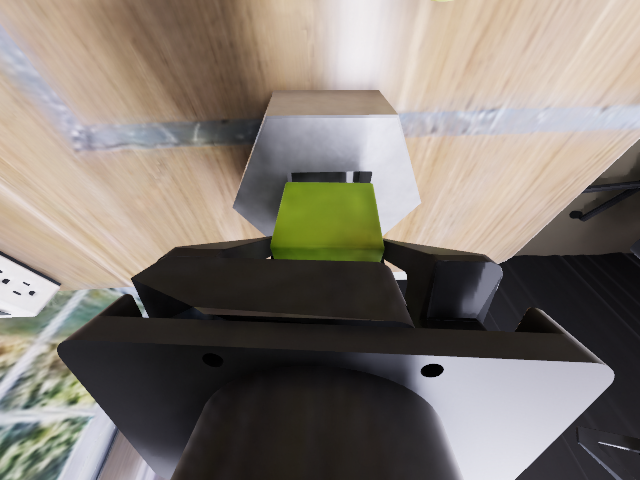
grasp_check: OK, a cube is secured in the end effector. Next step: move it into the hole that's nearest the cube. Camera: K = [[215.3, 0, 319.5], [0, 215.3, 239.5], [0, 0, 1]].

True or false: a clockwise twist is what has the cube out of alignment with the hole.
False
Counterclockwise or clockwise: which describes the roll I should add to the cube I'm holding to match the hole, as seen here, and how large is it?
Clockwise, 2°.
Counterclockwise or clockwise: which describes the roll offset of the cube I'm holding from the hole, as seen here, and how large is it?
Counterclockwise, 2°.
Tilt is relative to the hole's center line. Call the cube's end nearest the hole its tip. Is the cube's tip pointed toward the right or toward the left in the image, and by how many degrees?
Toward the right, 6°
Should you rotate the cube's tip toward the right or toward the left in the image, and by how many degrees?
Toward the left, 6°
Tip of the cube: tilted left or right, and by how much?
Right by 6°
